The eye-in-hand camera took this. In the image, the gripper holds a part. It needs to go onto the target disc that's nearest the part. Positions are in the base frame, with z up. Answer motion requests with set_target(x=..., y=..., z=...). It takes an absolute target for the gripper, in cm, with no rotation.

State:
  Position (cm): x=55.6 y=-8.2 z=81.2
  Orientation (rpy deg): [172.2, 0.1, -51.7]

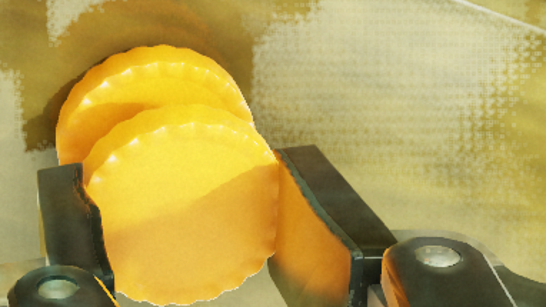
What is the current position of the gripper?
x=55.6 y=-8.2 z=81.2

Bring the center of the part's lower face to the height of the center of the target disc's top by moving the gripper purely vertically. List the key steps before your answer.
Now at x=55.6 y=-8.2 z=81.2
Move by x=0.0 y=0.0 z=-1.1
x: 55.6 + 0.0 = 55.6
y: -8.2 + 0.0 = -8.2
z: 81.2 - 1.1 = 80.1
Answer: set_target(x=55.6, y=-8.2, z=80.1)

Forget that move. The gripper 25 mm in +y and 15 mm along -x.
set_target(x=54.1, y=-5.7, z=81.2)
